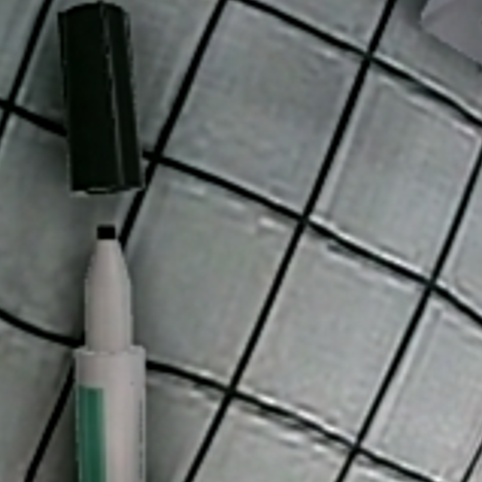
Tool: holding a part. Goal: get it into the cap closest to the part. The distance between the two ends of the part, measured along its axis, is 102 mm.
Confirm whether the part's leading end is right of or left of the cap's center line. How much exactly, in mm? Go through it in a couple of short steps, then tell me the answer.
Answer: Leading end at (106, 225), cap at (107, 191)
Gap along the axis ≈ 7.6 mm
Pushed straight in, it lands at (103, 191)
Its miss has a component of 3.5 px left
Scale that way ≈ 4.7 px/mm
Offset = 3.5 / 4.7 = 0.7 mm
Answer: 0.7 mm left
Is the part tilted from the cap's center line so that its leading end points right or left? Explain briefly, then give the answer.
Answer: Leading end at (106, 225)
50 mm back along its center line: (111, 447)
If it were straight, that would be at (123, 445)
The difference has a component of 11.9 px left
At about 4.34 px/mm, that's 11.9 / 4.34 = 2.7 mm
Its rear end leans asin(2.7 / 50) = 3° that way, so its leading end points right
Answer: right
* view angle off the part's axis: 87°
